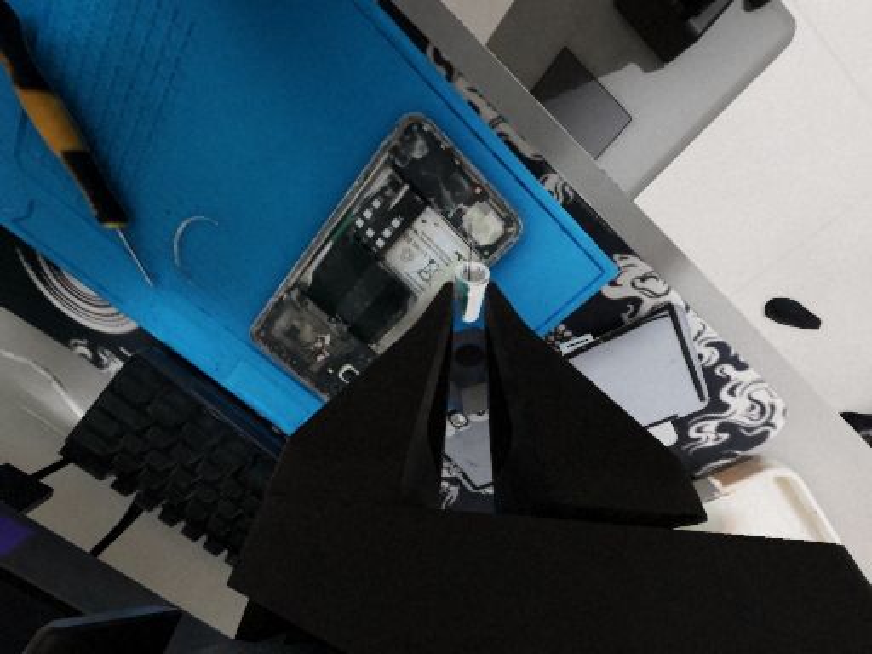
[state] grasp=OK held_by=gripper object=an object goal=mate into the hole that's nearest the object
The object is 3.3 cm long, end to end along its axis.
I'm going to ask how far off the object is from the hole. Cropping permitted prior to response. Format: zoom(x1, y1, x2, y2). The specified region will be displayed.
zoom(380, 210, 560, 390)
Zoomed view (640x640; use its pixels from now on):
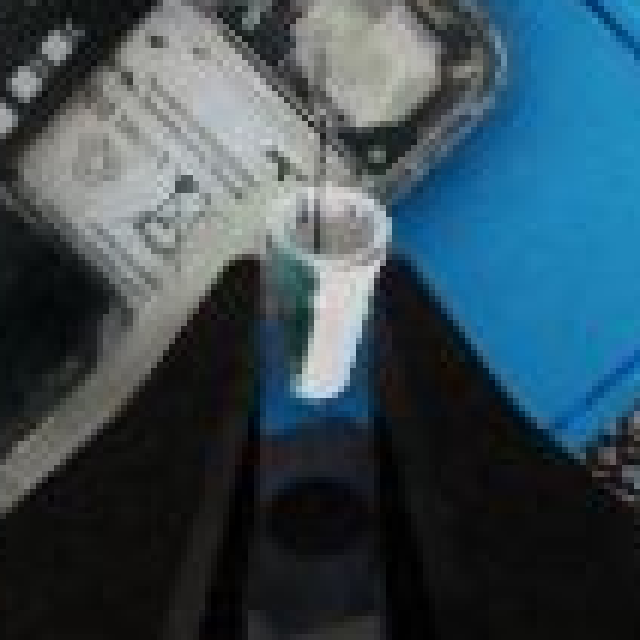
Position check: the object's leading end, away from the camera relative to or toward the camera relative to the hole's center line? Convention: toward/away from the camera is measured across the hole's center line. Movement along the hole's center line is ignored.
away
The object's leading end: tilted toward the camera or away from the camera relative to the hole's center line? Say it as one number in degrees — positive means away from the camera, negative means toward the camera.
1
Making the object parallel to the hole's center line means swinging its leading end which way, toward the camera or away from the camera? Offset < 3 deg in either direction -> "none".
none
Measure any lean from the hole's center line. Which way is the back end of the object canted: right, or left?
It's canted right.
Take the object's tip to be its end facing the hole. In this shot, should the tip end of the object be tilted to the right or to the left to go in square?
It should be tilted to the right.
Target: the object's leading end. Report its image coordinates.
[314, 378]
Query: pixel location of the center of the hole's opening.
[317, 516]
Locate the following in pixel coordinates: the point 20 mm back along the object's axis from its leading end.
[325, 238]
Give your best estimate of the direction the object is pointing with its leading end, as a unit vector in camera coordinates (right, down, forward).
[0.03, 0.64, 0.76]
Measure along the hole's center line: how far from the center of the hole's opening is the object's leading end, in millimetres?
17.7 mm
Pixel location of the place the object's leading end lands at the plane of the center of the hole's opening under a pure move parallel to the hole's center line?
[319, 476]
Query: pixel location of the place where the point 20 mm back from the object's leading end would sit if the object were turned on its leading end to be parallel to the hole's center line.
[305, 236]
